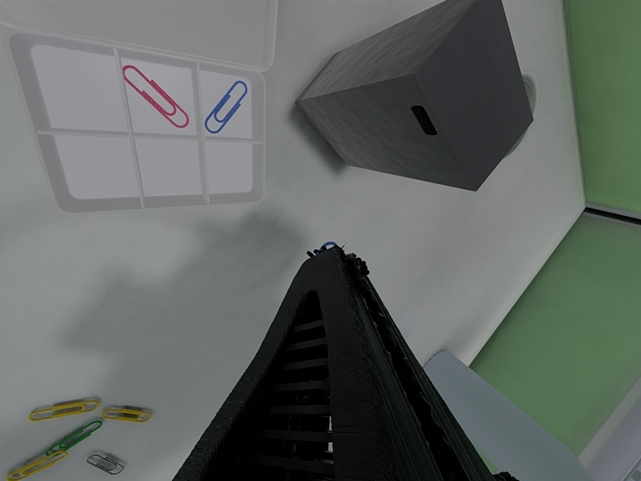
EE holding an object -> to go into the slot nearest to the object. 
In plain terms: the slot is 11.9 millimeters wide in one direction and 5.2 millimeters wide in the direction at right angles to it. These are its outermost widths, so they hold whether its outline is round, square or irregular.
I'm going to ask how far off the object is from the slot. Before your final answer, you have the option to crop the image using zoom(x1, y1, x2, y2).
zoom(260, 20, 510, 270)
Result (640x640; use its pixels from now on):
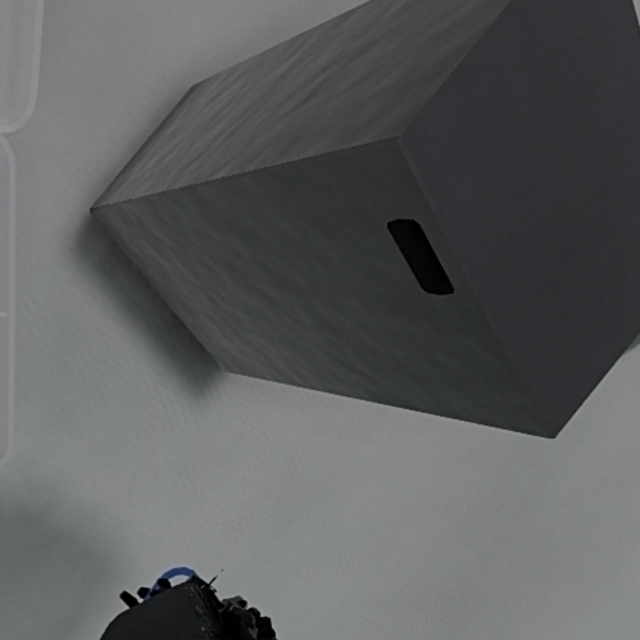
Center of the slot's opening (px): (420, 258)
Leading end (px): (193, 570)
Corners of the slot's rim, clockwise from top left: (383, 220), (415, 217), (457, 295), (425, 294)
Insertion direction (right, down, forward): [0.63, -0.77, 0.02]
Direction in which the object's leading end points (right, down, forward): [0.57, -0.82, -0.05]
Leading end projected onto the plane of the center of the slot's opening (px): (407, 308)
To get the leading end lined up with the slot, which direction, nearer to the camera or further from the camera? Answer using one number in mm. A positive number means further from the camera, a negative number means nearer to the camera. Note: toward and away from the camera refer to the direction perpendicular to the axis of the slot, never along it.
-11
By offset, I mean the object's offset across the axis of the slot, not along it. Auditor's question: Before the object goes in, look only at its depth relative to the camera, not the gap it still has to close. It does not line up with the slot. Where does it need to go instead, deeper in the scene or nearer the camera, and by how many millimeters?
Nearer the camera, 11 mm
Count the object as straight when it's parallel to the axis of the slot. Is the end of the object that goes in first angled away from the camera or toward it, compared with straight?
toward
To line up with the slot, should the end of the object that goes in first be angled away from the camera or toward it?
away
